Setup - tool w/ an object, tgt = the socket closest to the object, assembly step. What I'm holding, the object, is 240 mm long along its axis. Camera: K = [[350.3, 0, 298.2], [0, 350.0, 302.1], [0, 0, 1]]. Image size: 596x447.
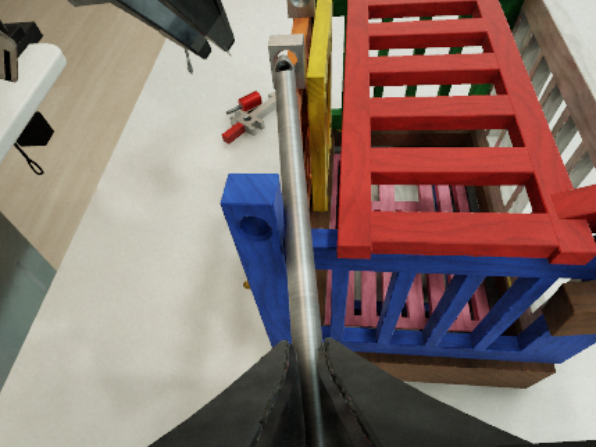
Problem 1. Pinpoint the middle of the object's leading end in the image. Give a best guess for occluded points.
(283, 60)
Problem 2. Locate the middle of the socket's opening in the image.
(286, 63)
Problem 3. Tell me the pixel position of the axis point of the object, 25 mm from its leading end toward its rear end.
(286, 101)
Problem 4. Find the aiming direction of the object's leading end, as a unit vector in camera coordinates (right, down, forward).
[-0.07, -0.91, 0.42]
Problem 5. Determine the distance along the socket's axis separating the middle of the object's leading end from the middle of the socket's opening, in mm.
4.0
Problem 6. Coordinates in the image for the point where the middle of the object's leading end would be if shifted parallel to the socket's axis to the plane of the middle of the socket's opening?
(284, 54)
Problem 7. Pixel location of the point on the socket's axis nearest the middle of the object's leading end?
(285, 69)
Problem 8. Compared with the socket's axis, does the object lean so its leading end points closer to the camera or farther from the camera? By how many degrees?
2° closer
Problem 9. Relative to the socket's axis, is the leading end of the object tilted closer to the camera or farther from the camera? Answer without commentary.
Closer
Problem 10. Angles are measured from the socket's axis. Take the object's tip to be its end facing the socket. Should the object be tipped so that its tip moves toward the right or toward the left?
Its tip should move toward the right.
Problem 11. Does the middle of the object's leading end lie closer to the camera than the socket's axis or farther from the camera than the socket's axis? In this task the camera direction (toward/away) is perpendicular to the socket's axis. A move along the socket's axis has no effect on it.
Closer
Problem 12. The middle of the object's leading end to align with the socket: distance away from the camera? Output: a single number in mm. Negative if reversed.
3.0
